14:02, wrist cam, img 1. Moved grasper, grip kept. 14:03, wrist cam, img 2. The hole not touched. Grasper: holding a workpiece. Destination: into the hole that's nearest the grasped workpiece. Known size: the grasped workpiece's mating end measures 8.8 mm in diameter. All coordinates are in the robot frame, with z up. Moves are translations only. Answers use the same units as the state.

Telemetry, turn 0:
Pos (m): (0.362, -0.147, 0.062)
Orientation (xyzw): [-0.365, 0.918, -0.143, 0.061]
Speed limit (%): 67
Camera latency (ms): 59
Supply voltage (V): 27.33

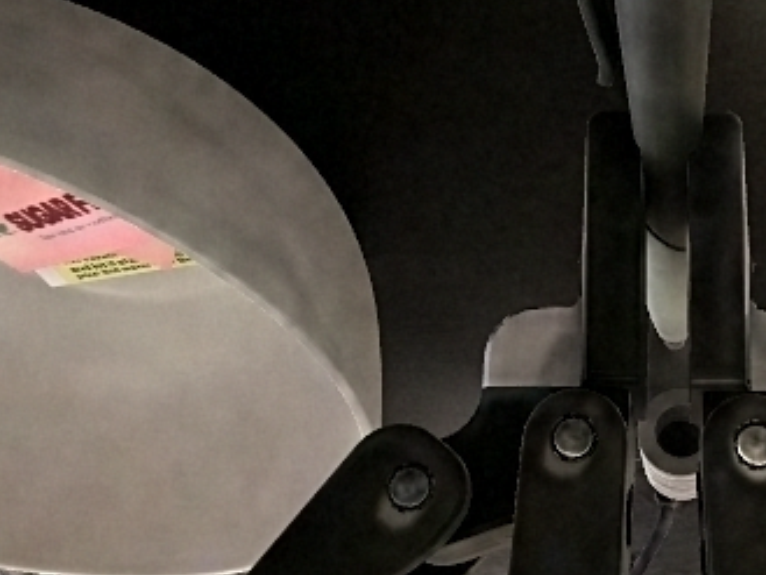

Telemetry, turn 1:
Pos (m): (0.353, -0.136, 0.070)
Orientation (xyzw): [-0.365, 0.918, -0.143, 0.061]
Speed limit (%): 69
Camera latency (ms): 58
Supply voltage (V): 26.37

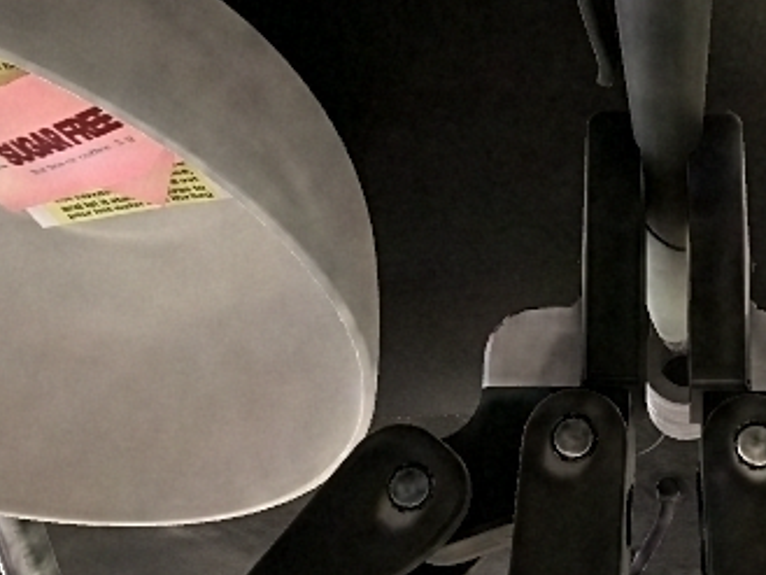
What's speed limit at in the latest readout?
69%
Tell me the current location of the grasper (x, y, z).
(0.353, -0.136, 0.070)
